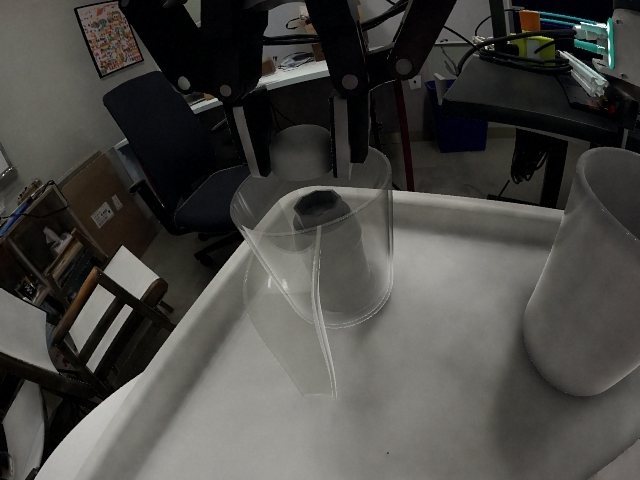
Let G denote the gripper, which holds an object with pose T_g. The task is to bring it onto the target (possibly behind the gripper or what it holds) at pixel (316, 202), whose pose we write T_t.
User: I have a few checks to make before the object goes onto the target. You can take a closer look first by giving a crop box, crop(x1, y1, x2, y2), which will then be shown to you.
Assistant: crop(240, 120, 370, 250)
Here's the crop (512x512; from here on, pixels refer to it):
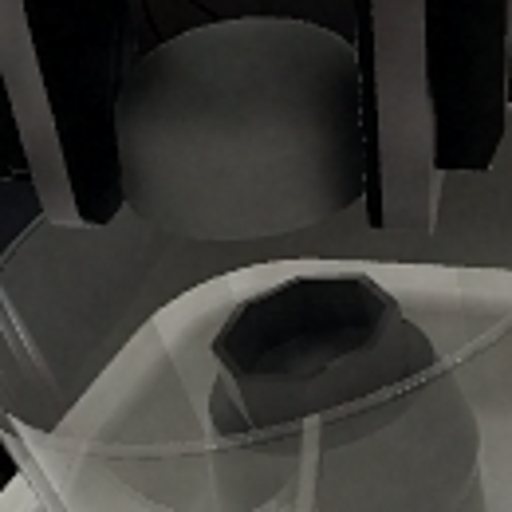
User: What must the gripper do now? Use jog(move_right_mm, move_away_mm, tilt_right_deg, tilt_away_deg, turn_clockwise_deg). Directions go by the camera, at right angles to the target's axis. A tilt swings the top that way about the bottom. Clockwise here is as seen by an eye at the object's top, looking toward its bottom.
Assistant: jog(-0.3, 1.9, -7, 11, 0)
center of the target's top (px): (302, 324)
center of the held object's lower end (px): (252, 156)
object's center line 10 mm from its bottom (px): (240, 83)
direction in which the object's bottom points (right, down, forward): [0.10, 0.64, 0.77]
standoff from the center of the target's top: 0.0254 m
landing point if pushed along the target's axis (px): (307, 331)
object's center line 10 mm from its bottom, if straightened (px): (227, 80)
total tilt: 13°
